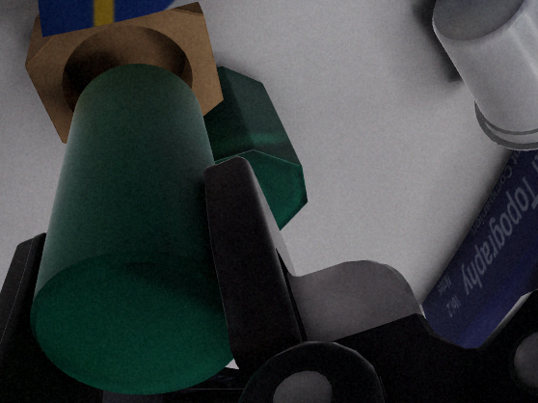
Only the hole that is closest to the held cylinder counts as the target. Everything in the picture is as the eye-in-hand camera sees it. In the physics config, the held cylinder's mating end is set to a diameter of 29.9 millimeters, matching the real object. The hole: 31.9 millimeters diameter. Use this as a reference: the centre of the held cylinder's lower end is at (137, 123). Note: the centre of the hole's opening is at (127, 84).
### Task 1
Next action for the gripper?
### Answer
Tilt the held cylinder's rear end 4 degrees right and 12 degrees farther from the camera, pivoting on its leading end. Shift the held cylinder 1.4 mm left and 3.4 mm closer to the camera. Then slide it straight in.

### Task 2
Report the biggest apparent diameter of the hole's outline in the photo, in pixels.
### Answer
131

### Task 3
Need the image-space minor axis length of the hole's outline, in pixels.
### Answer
109

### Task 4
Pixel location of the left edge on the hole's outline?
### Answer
(62, 91)

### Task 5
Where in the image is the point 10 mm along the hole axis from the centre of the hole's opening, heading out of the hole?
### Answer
(130, 109)

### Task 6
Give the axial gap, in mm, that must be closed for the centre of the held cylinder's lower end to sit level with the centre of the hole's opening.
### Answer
11.3 mm

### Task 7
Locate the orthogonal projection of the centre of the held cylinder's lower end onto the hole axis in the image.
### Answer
(130, 112)

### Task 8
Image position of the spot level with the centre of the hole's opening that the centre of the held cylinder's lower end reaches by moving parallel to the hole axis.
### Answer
(134, 95)
